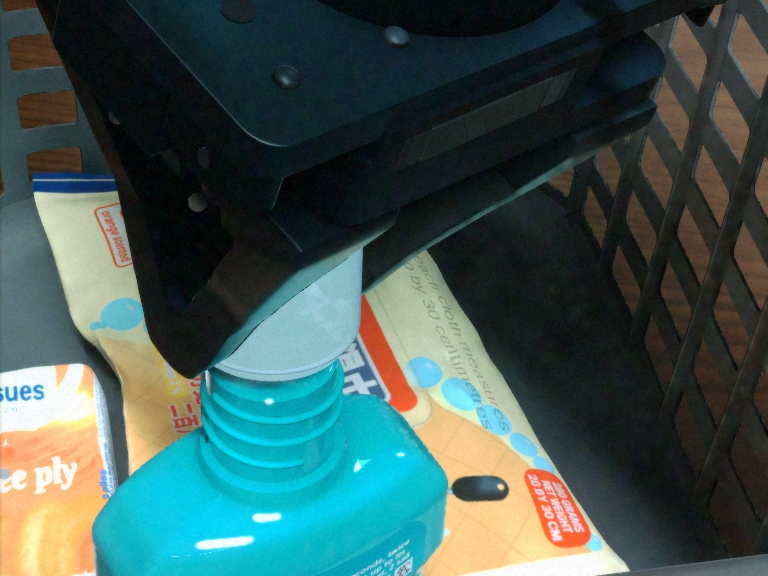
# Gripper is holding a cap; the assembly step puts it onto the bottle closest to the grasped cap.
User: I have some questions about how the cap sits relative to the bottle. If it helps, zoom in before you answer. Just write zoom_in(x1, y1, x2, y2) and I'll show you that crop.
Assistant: zoom_in(140, 240, 380, 480)
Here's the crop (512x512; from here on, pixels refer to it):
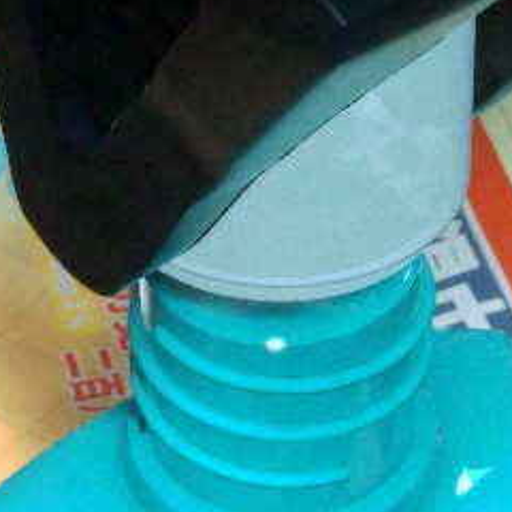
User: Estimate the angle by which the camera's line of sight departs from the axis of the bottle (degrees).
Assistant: 46
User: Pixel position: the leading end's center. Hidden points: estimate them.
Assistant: [277, 196]
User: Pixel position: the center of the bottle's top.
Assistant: [281, 236]
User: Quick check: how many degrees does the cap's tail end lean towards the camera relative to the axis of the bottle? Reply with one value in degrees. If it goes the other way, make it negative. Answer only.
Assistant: -5
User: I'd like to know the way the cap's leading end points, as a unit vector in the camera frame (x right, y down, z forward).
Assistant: [-0.06, 0.81, 0.58]
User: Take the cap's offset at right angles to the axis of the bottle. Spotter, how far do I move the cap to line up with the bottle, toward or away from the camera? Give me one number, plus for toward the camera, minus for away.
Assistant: -2.6 mm
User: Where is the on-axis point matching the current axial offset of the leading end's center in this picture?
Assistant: [280, 177]
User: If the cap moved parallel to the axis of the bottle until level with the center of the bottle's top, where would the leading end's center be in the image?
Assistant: [277, 256]
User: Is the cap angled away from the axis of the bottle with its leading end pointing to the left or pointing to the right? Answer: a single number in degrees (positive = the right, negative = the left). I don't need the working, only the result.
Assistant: -2
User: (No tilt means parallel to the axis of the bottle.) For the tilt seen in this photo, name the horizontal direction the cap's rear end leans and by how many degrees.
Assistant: Right, 2°
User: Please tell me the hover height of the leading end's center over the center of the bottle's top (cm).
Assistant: 0.75
